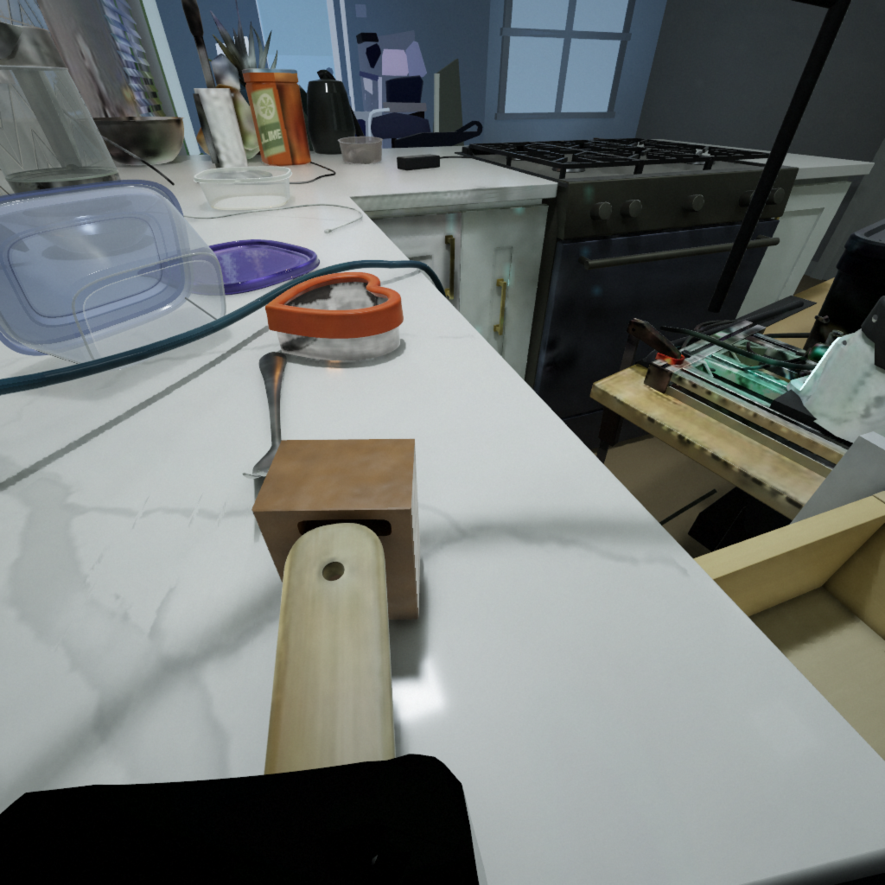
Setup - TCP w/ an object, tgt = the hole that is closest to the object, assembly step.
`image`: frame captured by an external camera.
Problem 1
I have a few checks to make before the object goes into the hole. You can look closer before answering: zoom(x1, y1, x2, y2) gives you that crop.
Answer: zoom(220, 430, 510, 720)
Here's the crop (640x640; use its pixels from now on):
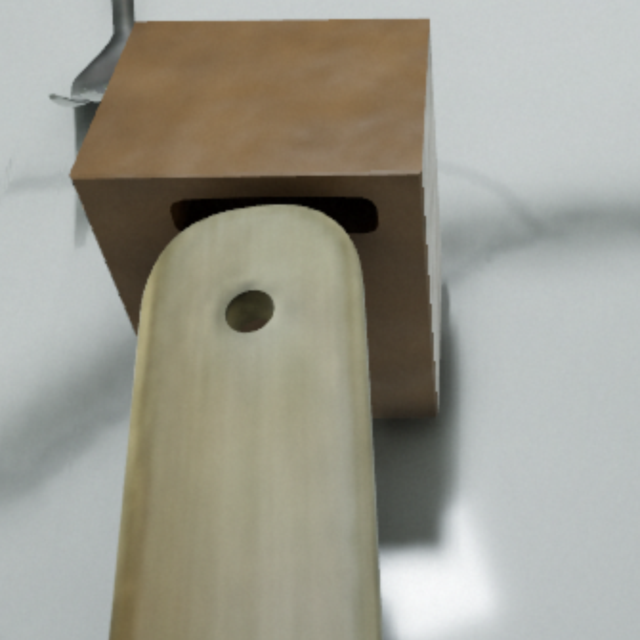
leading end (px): (256, 215)
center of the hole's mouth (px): (275, 216)
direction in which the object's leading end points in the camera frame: [-0.17, -0.64, 0.75]
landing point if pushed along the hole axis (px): (259, 199)
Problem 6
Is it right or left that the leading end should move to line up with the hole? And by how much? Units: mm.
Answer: right, 2.6 mm
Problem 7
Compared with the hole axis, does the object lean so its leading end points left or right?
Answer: left
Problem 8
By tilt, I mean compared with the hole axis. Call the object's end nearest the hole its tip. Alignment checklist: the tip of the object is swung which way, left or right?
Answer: left
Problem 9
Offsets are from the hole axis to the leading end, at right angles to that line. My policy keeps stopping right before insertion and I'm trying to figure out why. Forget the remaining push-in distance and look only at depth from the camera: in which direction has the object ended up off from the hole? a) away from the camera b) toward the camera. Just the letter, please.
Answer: b
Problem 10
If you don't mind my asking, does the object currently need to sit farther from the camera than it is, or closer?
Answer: farther
